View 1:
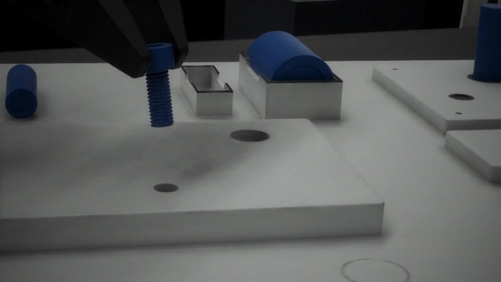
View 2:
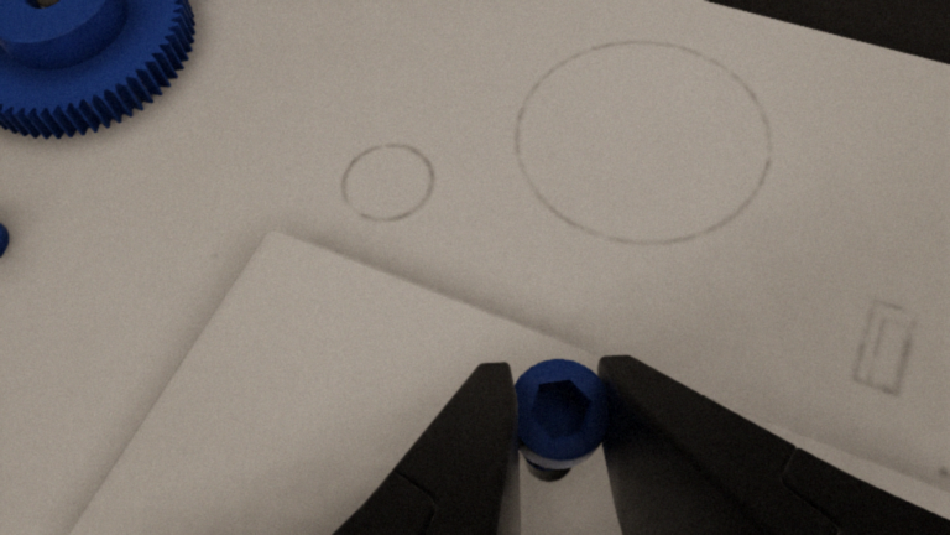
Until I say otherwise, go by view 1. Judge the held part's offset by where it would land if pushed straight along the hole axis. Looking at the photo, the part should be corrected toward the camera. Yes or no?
Yes
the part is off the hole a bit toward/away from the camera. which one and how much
away, 3.9 mm
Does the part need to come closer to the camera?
Yes.
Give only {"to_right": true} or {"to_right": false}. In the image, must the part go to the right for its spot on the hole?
{"to_right": true}
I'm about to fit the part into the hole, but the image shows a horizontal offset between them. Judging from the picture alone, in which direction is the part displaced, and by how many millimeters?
Left, 1.8 mm.
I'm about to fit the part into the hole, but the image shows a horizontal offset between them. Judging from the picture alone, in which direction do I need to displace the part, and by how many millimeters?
Right, 1.8 mm.
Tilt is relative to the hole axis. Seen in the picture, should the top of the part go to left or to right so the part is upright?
right
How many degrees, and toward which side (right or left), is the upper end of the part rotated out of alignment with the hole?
7.0° to the left
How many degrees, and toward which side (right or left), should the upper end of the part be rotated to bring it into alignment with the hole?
7.0° to the right
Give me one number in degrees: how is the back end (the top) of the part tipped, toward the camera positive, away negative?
-4.6°
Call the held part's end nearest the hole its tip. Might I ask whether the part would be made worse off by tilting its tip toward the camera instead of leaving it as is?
Yes
